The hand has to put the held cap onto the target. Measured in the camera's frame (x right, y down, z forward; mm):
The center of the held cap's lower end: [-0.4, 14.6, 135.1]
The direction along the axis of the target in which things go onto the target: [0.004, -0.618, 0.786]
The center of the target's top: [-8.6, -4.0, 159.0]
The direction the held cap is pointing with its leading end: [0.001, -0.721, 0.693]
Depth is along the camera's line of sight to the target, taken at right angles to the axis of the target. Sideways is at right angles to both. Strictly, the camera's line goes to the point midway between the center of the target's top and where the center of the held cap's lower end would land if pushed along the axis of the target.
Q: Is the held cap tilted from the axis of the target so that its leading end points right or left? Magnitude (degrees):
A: 1° left

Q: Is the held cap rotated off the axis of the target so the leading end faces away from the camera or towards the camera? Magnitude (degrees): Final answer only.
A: 8° towards

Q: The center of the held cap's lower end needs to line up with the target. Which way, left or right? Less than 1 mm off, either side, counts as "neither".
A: Left

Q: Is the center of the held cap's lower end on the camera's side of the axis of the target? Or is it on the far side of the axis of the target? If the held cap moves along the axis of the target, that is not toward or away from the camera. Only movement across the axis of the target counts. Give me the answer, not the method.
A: Camera's side
